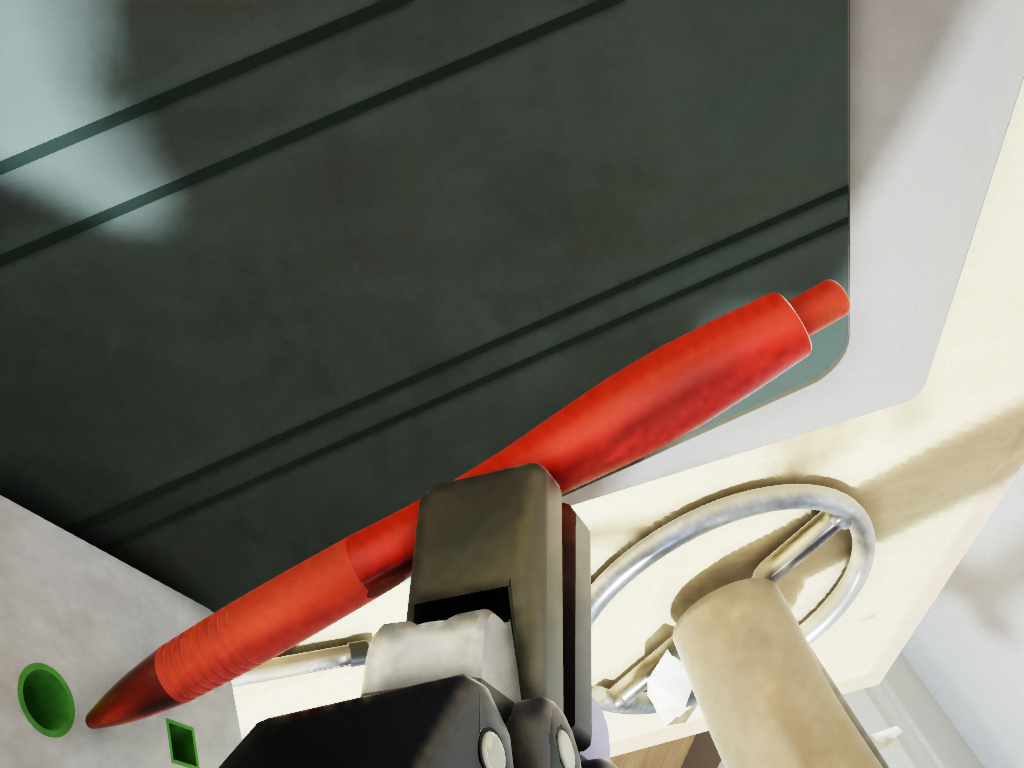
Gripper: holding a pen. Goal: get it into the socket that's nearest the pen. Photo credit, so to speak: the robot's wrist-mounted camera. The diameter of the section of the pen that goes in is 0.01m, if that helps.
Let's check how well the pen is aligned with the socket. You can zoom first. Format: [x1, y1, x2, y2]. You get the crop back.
[0, 388, 380, 768]
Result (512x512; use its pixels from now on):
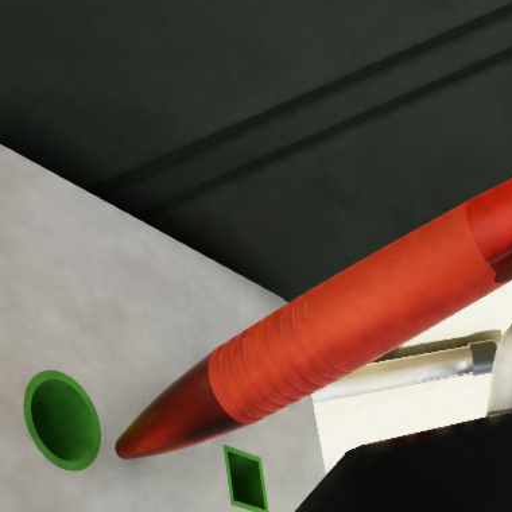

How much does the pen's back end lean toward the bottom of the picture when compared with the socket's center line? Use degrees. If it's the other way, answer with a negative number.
-1

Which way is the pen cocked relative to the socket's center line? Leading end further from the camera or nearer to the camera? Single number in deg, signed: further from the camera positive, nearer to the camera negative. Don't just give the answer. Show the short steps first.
If it were straight, the pen would be seen about 57° from end-on
It's seen about 54° from end-on
Its back end leans 57 - 54 = 3° nearer to the camera, so its leading end points further from the camera
Answer: 3

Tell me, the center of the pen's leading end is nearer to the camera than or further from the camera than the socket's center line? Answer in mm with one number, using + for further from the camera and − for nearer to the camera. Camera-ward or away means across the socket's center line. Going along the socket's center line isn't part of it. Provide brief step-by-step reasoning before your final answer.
Leading end at [122, 450], socket at [63, 419]
Gap along the axis ≈ 2.9 mm
Pushed straight in, it lands at [102, 460]
Its miss has a component of 18.2 px further from the camera
Scale that way ≈ 5.17 px/mm
Offset = 18.2 / 5.17 = 3.5 mm
Answer: 3.5
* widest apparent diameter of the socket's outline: 87 px
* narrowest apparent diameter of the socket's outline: 57 px
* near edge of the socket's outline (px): [36, 433]
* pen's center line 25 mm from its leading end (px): [283, 357]
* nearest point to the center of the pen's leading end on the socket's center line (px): [83, 409]
